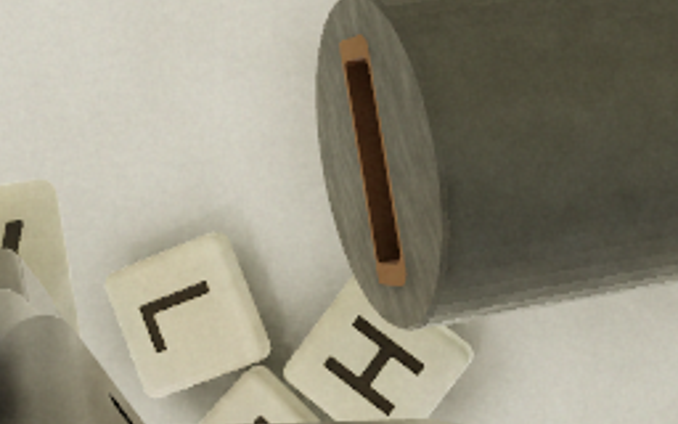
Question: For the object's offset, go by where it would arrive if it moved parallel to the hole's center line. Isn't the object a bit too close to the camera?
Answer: No
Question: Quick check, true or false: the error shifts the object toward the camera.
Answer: False
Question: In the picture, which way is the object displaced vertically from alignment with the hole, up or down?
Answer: Down
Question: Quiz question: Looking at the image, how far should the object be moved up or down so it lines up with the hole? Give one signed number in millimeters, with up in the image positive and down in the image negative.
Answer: +6 mm
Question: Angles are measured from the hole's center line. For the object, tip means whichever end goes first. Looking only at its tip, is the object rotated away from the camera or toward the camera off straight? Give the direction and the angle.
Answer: Away from the camera, 14°
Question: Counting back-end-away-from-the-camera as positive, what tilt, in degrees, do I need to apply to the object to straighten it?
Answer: 14 degrees
